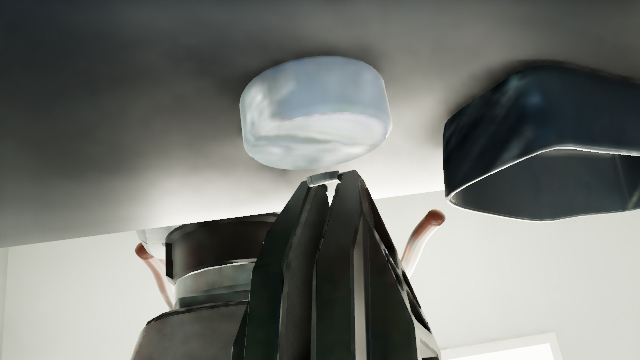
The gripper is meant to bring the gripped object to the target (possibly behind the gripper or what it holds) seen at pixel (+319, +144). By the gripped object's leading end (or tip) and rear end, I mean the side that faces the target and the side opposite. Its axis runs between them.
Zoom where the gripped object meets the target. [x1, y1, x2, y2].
[200, 10, 490, 300]
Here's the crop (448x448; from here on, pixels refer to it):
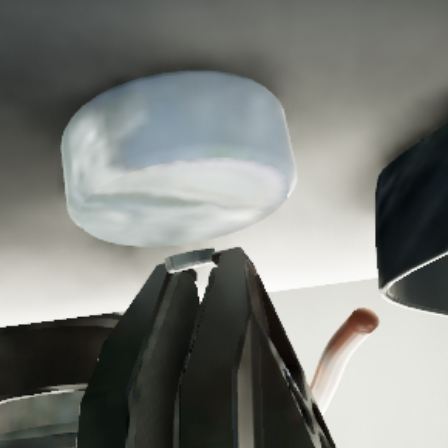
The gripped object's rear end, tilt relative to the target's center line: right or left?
Right
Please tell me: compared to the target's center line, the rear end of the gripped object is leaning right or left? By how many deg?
Right, 6.6 degrees
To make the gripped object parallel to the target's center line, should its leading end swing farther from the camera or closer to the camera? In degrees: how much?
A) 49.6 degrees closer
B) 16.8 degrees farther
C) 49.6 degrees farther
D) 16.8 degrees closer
B
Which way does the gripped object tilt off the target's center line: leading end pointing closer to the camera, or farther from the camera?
Closer
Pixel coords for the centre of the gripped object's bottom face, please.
(189, 253)
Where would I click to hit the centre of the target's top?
(184, 207)
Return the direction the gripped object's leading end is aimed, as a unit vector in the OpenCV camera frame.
[-0.27, -0.96, 0.03]
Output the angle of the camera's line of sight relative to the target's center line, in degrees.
67.3 degrees
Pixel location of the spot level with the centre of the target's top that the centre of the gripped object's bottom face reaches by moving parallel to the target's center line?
(181, 207)
